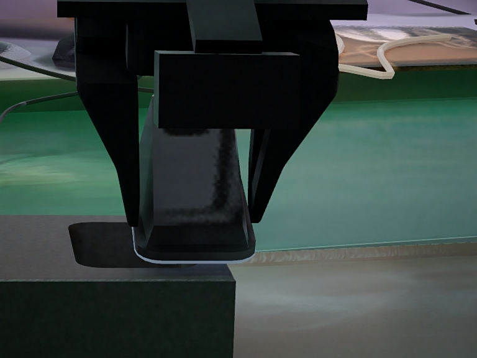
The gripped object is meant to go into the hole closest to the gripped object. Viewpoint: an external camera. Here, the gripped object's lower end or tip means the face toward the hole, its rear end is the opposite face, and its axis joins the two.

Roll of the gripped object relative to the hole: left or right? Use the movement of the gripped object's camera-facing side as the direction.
Left
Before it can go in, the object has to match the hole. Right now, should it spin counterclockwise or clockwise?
counterclockwise
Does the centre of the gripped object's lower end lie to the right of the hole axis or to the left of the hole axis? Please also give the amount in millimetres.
21.7 mm right
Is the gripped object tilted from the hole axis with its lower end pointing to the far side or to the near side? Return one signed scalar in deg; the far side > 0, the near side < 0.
13.6
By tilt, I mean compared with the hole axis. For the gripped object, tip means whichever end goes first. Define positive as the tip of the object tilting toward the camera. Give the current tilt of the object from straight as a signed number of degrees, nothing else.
-13.6
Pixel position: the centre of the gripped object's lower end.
[189, 221]
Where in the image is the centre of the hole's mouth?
[131, 243]
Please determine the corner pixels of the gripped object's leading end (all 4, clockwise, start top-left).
[126, 180], [238, 181], [258, 265], [135, 265]
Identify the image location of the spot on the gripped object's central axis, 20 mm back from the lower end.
[192, 173]
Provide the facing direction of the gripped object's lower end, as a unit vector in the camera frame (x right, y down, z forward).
[-0.05, 0.90, 0.43]
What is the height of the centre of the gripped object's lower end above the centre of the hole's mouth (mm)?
9.6
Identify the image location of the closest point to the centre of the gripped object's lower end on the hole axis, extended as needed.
[132, 219]
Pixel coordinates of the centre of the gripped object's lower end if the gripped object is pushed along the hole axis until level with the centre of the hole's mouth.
[188, 246]
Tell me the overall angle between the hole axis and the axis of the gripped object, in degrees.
13.6
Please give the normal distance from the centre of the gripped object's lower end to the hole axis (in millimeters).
21.7
